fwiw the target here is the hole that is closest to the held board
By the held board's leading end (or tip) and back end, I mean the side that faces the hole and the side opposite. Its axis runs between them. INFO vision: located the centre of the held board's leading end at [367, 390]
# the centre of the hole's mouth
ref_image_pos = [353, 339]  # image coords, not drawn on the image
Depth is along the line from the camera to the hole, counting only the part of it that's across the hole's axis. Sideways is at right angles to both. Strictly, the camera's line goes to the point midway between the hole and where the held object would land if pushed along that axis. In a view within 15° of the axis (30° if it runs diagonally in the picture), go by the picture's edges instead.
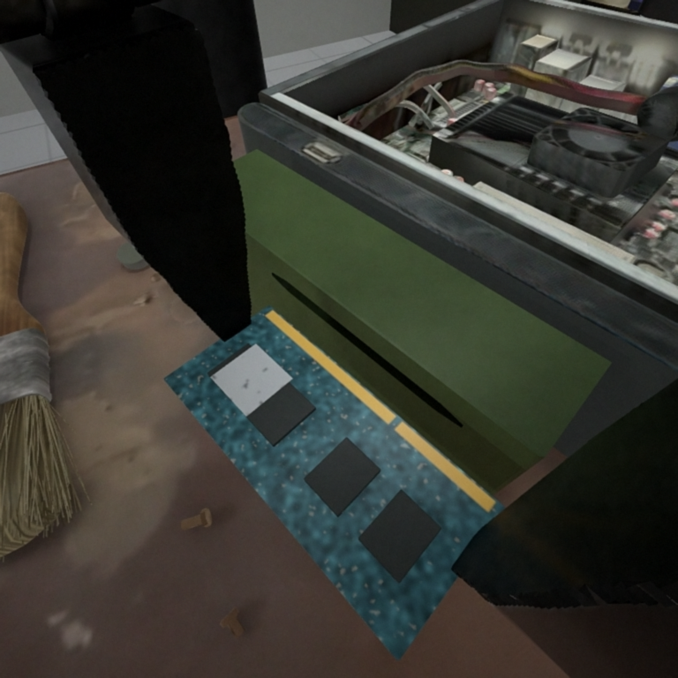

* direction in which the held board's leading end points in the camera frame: [0.71, -0.58, 0.40]
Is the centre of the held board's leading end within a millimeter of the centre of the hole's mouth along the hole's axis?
no
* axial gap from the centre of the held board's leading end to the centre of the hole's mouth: 12.2 mm
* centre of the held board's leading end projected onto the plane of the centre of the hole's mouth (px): [403, 356]
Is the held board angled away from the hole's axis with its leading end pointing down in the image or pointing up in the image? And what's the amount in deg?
0°
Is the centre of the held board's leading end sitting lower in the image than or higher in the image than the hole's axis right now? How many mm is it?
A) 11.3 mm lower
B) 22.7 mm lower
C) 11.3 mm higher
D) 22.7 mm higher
A
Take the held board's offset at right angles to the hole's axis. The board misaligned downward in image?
Yes
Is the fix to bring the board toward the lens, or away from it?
Away from the lens, 14.3 mm.
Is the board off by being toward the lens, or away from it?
Toward the lens, 14.3 mm.
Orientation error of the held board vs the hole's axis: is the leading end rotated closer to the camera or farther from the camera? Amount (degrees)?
farther, 1°
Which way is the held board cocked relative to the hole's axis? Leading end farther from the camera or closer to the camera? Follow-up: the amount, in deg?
farther, 1°
